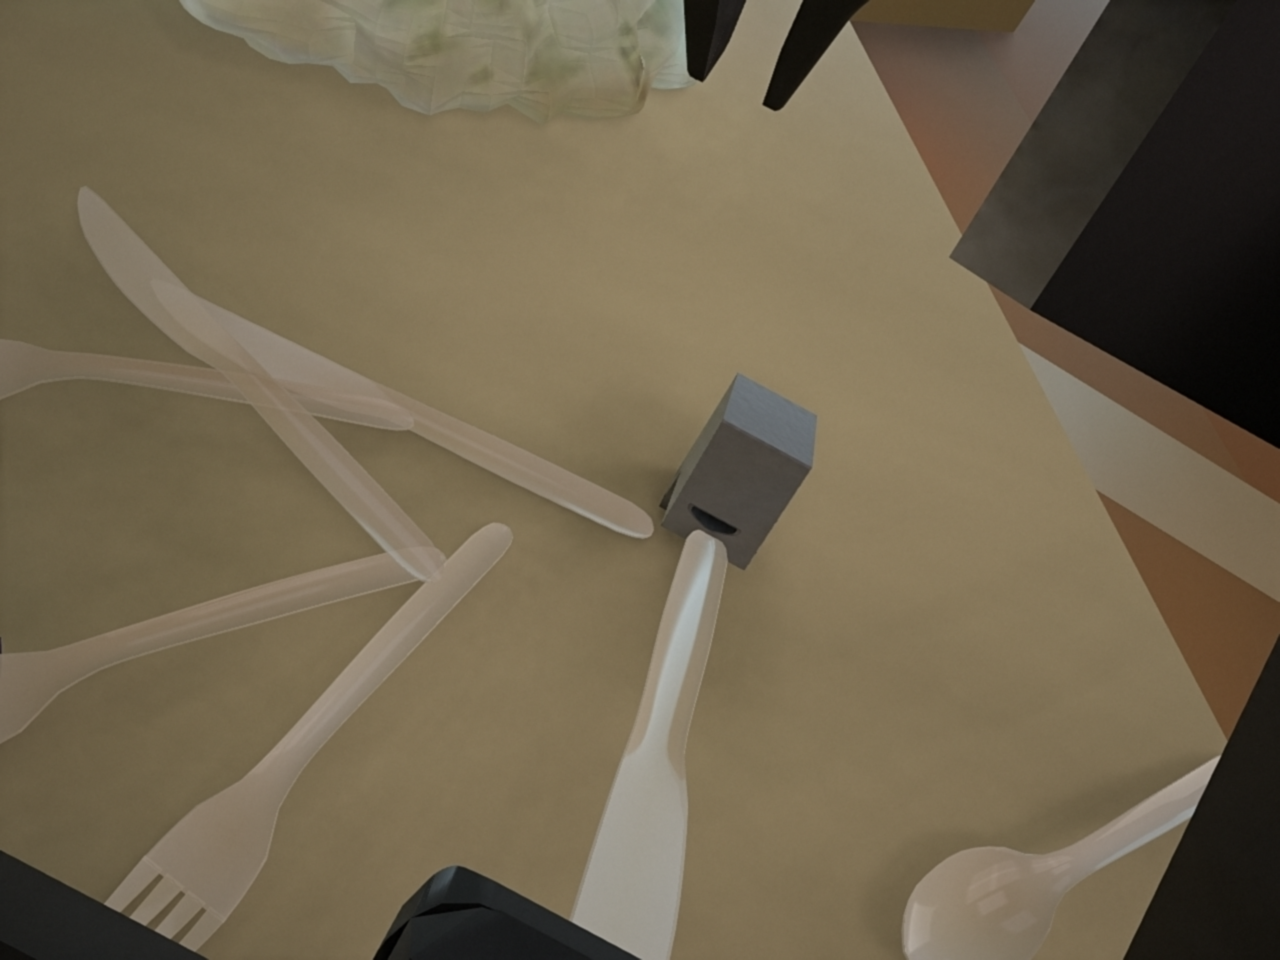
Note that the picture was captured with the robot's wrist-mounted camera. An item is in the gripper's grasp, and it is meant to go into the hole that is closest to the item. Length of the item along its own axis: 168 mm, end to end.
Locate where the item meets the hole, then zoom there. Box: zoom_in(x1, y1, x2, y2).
zoom_in(630, 480, 790, 640)
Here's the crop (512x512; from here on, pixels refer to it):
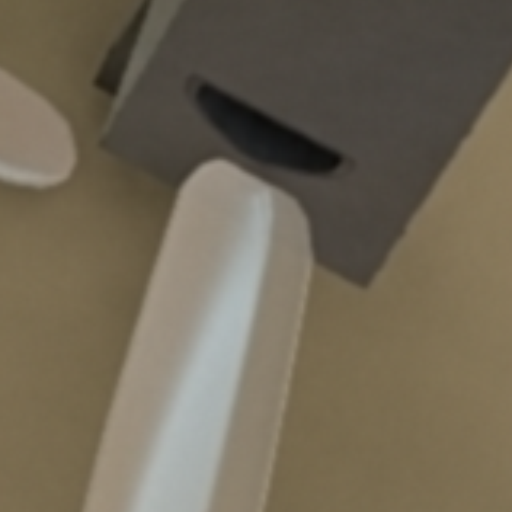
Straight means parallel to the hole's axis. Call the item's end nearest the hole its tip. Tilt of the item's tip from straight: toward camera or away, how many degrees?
Away, 2.3°
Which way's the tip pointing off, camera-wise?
Away from the camera.
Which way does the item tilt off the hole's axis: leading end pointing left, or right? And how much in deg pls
Left, 0.8 deg
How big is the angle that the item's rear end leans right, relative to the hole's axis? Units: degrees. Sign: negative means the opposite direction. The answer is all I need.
0.8
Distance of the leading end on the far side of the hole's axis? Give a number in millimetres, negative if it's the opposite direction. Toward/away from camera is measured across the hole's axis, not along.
3.5
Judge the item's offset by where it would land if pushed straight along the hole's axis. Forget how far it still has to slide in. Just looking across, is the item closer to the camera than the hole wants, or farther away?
farther away
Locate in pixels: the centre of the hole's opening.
(262, 137)
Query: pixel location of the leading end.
(253, 178)
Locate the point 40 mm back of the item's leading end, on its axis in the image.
(193, 429)
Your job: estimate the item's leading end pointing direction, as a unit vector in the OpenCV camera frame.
[0.17, -0.39, 0.91]
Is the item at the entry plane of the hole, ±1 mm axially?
Yes
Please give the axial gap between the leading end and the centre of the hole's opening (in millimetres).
0.6 mm
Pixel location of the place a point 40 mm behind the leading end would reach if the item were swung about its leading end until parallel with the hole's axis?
(179, 445)
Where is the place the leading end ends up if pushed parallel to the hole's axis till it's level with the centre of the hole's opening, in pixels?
(254, 175)
